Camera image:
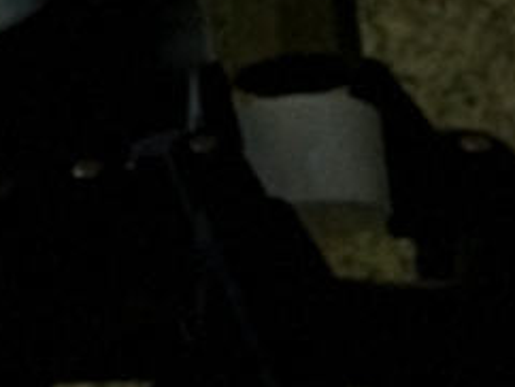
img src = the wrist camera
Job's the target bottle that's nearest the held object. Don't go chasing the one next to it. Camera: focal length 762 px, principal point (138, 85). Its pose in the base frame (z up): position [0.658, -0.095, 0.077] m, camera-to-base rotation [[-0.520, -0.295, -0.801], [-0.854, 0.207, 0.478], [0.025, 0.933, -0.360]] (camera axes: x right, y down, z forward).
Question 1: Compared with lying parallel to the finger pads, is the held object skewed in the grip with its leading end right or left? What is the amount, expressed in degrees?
0°
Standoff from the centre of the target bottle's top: 6 mm
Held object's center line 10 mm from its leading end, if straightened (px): (304, 176)
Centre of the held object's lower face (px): (299, 127)
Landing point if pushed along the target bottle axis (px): (296, 97)

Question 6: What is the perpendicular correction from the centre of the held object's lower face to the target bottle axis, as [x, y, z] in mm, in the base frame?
[10.6, -4.0, 0.0]

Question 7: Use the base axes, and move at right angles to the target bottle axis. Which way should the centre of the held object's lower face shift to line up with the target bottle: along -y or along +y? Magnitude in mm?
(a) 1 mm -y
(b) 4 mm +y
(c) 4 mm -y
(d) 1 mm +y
c
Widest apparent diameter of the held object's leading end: 159 px
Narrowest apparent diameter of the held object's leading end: 58 px

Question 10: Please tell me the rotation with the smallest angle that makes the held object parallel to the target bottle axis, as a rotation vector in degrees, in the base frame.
[-1, -4, 0]
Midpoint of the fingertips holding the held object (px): (283, 99)
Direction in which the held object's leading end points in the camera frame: [-0.01, -0.90, 0.43]
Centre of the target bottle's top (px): (296, 77)

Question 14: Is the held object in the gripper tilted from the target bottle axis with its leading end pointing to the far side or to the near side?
Far side

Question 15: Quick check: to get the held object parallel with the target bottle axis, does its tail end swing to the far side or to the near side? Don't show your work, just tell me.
Far side
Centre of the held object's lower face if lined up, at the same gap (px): (299, 108)

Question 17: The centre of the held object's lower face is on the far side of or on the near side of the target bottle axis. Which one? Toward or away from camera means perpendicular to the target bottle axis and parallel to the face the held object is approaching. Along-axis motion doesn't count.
Far side

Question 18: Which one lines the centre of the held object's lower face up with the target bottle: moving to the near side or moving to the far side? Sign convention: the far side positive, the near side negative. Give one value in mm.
-11
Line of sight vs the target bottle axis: 69°

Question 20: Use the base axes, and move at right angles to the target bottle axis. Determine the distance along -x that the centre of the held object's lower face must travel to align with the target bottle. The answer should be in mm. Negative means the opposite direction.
-11
